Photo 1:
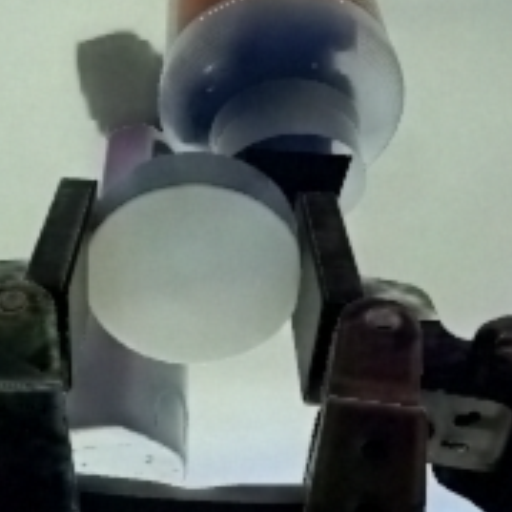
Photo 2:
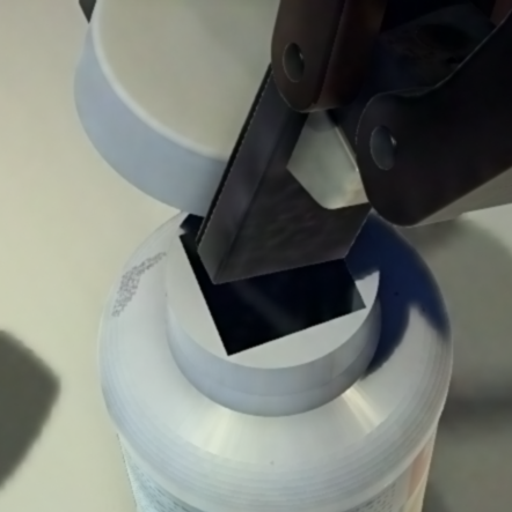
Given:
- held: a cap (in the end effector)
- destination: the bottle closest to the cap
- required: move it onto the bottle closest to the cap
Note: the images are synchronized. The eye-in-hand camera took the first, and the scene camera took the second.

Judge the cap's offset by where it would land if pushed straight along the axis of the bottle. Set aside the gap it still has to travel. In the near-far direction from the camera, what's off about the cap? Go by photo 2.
It's too far from the camera.

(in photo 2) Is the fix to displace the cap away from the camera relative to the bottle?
No

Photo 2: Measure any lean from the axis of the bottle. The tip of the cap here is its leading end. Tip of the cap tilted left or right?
Left

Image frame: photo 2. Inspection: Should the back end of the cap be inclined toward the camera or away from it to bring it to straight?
The back end should be inclined 8° toward the camera.

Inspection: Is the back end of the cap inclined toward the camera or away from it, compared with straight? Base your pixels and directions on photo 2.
The back end is inclined 8° away from the camera.

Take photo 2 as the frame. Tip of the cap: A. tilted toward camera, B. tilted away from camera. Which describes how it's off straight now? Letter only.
A

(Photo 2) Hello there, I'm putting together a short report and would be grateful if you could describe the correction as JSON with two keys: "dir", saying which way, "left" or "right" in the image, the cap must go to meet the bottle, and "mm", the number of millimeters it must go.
{"dir": "right", "mm": 7.1}
